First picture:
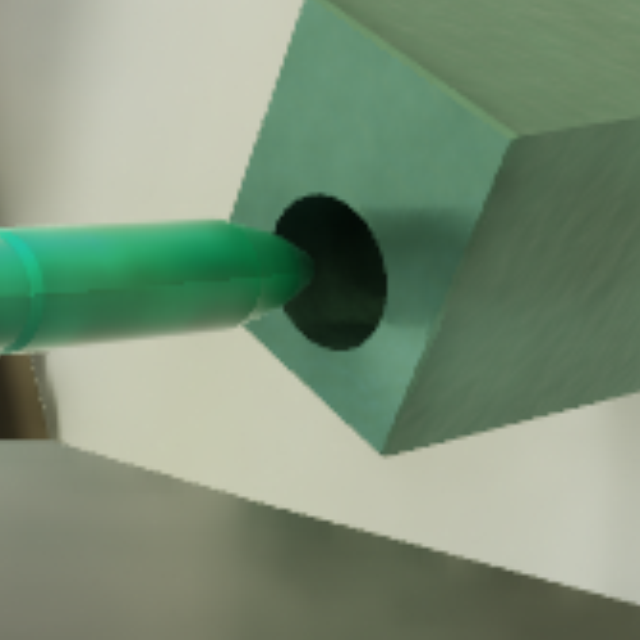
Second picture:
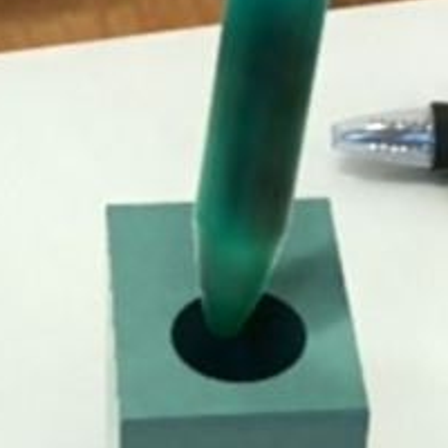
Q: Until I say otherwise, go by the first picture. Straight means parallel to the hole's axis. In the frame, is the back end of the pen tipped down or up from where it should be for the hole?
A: up
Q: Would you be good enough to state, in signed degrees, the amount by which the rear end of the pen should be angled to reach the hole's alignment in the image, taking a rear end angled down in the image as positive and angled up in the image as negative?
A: +3.6°
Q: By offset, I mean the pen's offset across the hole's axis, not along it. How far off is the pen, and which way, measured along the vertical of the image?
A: 0.8 mm toward the top
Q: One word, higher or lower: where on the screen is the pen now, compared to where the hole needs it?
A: higher
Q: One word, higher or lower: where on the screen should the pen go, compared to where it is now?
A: lower
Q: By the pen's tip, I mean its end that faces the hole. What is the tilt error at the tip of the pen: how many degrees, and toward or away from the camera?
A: 13.4° away from the camera
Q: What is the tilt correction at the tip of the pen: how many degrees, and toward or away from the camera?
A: 13.4° toward the camera
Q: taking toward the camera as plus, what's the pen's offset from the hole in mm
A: -1.7 mm
